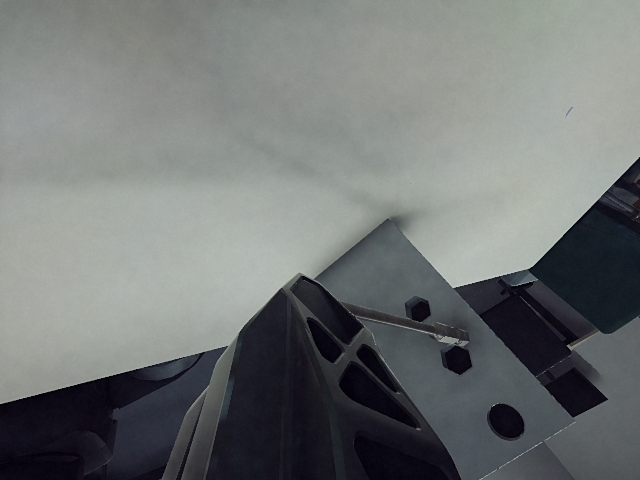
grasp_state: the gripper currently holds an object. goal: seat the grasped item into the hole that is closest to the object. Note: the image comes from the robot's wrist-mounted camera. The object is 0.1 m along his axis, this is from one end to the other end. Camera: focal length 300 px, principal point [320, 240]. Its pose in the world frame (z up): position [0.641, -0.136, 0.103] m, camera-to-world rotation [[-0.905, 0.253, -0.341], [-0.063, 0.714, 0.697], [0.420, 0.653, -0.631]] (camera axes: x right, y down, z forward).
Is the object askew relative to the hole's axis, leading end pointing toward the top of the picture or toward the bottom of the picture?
up
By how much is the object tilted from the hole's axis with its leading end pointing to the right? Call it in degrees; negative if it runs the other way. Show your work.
Leading end at [462, 337]
50 mm back along its center line: [402, 323]
If it were straight, that would be at [438, 311]
The difference has a component of 38.4 px to the left
At about 3.27 px/mm, that's 38.4 / 3.27 = 11.7 mm
Its back end leans asin(11.7 / 50) = 14° that way, so its leading end points to the right
Answer: 14
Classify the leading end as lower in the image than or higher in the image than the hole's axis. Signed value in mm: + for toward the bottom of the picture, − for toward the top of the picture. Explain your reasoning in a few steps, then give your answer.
Leading end at [462, 337], hole at [455, 358]
Gap along the axis ≈ 3.0 mm
Pushed straight in, it lands at [463, 338]
Its miss has a component of 18.8 px toward the top of the picture
Scale that way ≈ 2.47 px/mm
Offset = 18.8 / 2.47 = 7.6 mm
Answer: -7.6
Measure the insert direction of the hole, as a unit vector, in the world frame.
[-0.61, 0.79, 0.00]
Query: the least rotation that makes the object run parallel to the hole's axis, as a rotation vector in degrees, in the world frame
[-4, -3, -13]
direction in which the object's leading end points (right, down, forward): [0.69, 0.31, 0.65]
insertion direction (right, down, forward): [0.51, 0.41, 0.76]
